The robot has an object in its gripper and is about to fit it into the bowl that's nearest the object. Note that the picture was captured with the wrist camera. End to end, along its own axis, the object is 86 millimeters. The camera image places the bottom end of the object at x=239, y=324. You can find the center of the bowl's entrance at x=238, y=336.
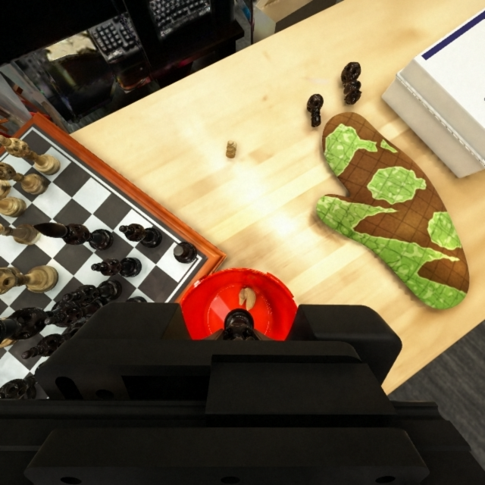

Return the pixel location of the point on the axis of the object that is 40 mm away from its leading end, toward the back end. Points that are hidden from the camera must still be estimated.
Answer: x=239, y=337

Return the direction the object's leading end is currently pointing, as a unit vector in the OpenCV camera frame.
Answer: [-0.03, 0.16, 0.99]

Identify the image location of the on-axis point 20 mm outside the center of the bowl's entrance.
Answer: x=238, y=343

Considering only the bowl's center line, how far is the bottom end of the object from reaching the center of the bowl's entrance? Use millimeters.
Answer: Unclear from this far: roughly 0 to 17 mm. A closer look would settle it.

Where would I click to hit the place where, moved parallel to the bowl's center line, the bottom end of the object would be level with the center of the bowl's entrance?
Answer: x=238, y=323

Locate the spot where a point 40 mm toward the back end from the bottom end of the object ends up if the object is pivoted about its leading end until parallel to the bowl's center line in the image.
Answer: x=239, y=338

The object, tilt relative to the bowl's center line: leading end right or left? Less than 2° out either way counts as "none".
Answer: none

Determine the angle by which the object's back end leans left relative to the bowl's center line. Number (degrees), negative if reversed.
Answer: -0.1

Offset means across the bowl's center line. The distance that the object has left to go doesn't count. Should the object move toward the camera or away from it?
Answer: away

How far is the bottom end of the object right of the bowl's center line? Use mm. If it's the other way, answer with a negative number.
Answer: +0.8

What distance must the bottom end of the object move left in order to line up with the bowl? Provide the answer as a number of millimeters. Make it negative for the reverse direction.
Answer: +0.8
